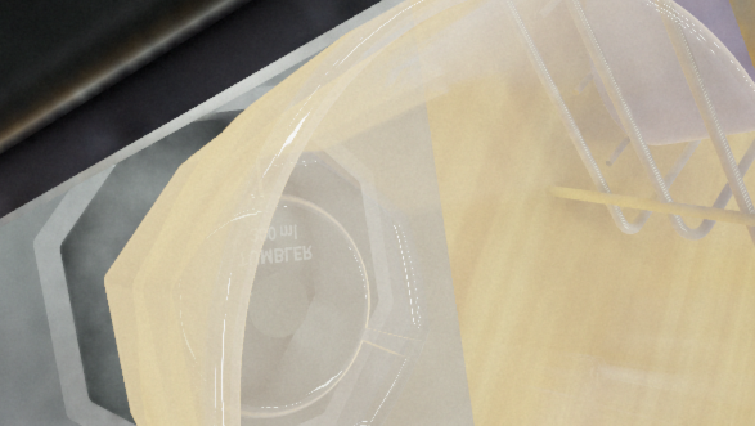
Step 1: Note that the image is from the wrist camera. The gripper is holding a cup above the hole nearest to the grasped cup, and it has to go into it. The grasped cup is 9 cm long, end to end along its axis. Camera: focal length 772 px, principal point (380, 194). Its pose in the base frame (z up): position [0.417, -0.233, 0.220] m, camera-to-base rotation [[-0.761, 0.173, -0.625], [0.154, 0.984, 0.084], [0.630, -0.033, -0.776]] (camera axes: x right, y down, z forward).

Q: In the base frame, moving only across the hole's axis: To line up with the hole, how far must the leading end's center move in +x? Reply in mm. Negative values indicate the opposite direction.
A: 1.8

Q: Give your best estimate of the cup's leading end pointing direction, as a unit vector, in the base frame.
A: [-0.15, 0.05, -0.99]

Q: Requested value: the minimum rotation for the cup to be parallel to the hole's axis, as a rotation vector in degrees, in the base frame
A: [-3, -8, 0]

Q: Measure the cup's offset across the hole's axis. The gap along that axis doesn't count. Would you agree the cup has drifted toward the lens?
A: No

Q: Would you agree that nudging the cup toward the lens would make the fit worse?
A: No

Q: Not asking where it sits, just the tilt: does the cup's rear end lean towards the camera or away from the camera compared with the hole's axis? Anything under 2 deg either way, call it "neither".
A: towards

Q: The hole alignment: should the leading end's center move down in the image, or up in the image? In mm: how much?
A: 4.6 mm up

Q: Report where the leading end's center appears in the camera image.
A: (272, 304)

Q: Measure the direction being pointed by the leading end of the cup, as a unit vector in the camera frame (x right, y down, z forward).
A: [-0.50, 0.06, 0.86]

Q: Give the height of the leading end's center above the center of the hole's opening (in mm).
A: 7.4

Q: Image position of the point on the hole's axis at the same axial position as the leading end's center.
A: (260, 279)

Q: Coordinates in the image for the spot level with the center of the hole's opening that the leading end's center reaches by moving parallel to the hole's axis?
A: (253, 301)
